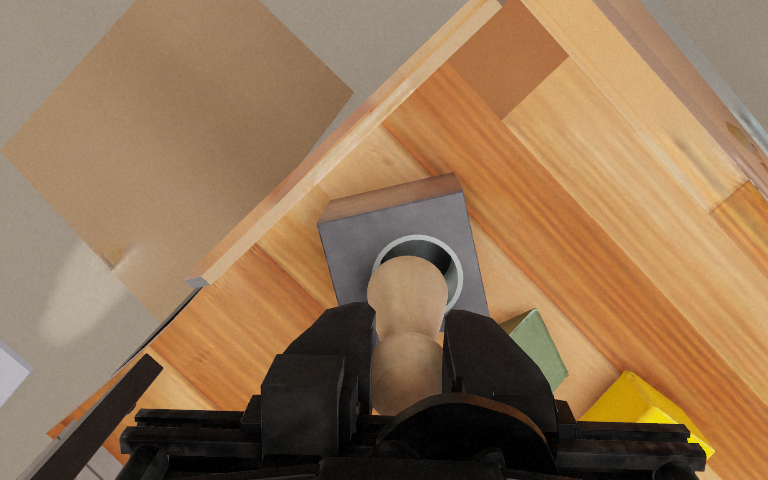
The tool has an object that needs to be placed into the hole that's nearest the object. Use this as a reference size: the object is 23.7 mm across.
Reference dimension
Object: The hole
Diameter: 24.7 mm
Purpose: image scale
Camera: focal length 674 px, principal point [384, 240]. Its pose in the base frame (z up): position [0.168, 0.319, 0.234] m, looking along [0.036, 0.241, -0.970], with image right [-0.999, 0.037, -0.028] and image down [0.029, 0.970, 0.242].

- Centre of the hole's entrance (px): [417, 279]
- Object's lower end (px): [407, 293]

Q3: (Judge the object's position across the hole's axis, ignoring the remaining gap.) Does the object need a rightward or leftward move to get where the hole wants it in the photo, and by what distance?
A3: Rightward, 3.1 mm

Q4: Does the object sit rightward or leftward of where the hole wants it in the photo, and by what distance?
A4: Leftward, 3.1 mm
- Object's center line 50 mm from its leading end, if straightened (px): [408, 365]

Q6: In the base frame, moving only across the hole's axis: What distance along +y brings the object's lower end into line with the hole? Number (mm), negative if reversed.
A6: -2.3
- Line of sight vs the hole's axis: 17°
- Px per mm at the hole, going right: 3.3

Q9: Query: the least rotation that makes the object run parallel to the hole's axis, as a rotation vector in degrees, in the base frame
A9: [3, 0, 0]

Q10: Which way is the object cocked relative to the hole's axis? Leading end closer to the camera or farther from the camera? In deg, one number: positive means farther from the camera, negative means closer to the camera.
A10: -3

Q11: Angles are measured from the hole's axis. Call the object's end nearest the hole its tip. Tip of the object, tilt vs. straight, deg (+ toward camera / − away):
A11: 3°

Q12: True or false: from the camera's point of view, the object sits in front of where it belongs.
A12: False

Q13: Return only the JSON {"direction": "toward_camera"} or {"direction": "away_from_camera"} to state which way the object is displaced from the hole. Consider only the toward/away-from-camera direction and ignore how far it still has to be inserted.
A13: {"direction": "away_from_camera"}
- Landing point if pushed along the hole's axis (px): [407, 286]

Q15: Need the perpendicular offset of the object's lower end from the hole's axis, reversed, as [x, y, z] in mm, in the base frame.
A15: [-3.1, -2.3, 0.0]
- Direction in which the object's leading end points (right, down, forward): [0.03, -0.29, 0.96]
